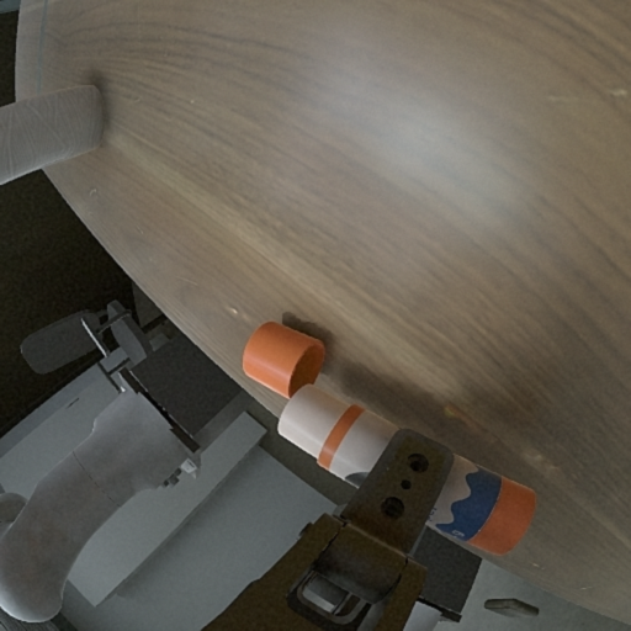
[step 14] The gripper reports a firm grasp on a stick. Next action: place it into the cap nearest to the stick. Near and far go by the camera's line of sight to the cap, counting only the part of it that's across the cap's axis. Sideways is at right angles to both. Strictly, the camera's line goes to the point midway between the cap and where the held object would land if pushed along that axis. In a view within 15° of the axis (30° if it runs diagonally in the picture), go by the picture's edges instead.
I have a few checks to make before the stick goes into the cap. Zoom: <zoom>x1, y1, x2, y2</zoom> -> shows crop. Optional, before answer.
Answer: <zoom>190, 300, 470, 580</zoom>
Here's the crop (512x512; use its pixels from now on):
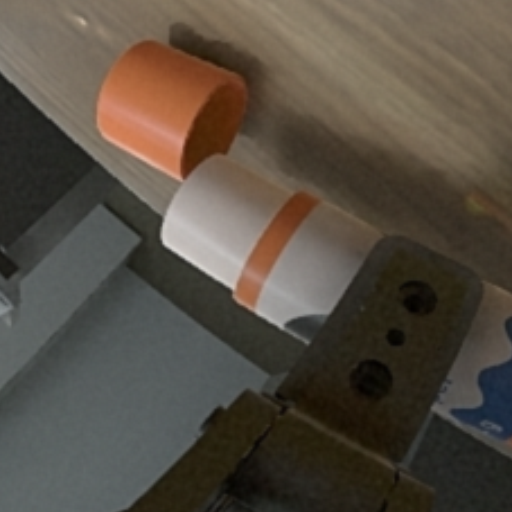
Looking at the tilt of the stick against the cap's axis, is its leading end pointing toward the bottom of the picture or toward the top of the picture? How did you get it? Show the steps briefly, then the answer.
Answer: Leading end at (196, 201)
50 mm back along its center line: (394, 313)
If it were straight, that would be at (401, 300)
The difference has a component of 14.2 px toward the bottom of the picture
At about 4.84 px/mm, that's 14.2 / 4.84 = 2.9 mm
Its tail end leans asin(2.9 / 50) = 3° that way, so its leading end points toward the top of the picture
=> up
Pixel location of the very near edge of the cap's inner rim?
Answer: (197, 117)
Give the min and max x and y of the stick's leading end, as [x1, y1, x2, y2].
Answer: [160, 153, 227, 247]
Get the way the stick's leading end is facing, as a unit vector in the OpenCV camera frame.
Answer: [-0.82, -0.38, 0.44]
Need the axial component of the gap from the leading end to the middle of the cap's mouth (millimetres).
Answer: 3.4 mm
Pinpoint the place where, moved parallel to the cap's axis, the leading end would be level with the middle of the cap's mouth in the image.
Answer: (183, 194)
